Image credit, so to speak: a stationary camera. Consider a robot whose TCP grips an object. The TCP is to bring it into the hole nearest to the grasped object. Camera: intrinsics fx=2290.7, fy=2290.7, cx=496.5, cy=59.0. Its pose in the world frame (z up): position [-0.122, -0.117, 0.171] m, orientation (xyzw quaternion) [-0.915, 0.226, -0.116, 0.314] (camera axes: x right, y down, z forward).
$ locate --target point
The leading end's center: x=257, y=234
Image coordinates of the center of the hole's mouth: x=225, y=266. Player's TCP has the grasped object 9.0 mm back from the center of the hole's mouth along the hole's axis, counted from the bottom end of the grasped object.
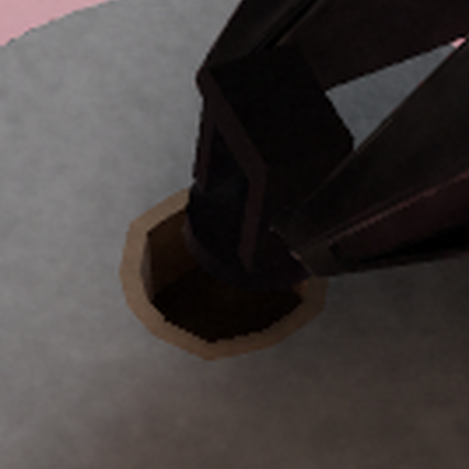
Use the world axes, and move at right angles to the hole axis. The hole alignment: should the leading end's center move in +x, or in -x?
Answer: -x

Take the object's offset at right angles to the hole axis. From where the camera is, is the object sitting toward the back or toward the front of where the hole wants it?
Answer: front

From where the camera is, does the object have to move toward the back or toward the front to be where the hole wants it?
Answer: back

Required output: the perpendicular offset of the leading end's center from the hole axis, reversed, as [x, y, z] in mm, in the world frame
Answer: [-1.1, 4.0, 0.0]

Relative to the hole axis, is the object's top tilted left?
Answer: No

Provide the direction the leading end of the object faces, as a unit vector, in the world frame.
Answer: [-0.12, 0.02, -0.99]

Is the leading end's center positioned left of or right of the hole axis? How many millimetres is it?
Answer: Right, 2.6 mm

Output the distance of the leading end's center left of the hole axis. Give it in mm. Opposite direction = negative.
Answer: -2.6

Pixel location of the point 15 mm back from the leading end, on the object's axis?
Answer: x=279, y=112

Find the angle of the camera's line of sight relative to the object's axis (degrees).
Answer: 37 deg

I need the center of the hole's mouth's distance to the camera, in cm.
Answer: 18.8 cm

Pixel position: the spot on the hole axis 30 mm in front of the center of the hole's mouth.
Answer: x=216, y=30

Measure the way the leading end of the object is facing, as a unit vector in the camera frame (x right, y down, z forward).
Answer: [-0.18, 0.65, 0.74]

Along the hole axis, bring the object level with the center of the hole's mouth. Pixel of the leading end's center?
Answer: x=259, y=298

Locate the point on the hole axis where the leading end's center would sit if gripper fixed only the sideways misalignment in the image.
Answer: x=223, y=201

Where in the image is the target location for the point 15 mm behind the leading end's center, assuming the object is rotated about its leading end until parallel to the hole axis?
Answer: x=255, y=116
